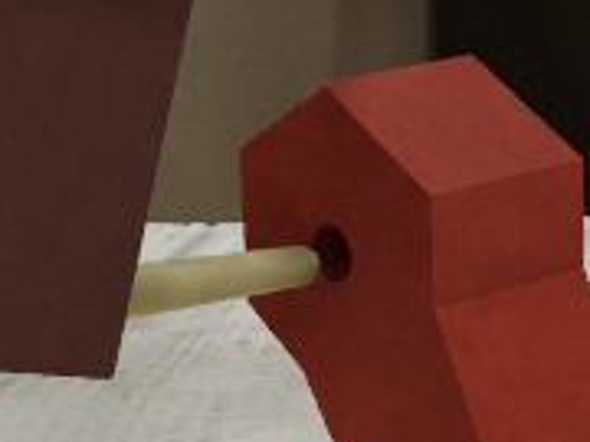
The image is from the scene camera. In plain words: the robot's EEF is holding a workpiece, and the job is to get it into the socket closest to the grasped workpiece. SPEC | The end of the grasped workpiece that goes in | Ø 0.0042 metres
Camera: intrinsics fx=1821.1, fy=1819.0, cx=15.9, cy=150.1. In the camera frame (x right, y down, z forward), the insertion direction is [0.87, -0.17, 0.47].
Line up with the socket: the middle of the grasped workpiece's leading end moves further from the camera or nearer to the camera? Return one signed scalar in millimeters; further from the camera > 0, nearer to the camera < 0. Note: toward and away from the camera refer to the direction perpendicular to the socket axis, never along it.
-2
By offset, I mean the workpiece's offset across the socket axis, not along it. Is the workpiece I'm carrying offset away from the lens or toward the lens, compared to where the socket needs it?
It's offset away from the lens.
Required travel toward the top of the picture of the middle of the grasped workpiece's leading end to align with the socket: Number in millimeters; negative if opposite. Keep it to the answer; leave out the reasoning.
0
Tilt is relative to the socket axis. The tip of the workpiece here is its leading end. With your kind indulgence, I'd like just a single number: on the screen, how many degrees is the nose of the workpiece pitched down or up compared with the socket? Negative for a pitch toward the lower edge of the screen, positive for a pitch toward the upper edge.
-5°
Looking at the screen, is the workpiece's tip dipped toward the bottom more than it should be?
Yes
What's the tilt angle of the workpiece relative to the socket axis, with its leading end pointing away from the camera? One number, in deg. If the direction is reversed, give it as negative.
-5
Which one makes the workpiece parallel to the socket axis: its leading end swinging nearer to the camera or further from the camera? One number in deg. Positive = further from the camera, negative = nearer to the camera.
5
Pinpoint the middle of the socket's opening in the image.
(331, 253)
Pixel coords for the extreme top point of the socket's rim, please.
(323, 224)
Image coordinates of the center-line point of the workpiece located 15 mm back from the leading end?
(159, 287)
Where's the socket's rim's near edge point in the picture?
(349, 248)
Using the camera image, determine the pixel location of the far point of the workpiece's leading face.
(302, 266)
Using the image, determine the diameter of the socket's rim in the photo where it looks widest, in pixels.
60 px
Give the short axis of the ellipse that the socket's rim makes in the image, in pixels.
36 px
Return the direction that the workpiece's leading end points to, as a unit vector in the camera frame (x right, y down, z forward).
[0.92, -0.11, 0.39]
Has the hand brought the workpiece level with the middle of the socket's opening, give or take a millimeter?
Yes
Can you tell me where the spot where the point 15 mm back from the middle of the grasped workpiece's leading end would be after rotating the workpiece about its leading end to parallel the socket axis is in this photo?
(169, 299)
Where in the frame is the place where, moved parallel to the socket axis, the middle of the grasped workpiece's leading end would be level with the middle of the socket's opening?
(319, 262)
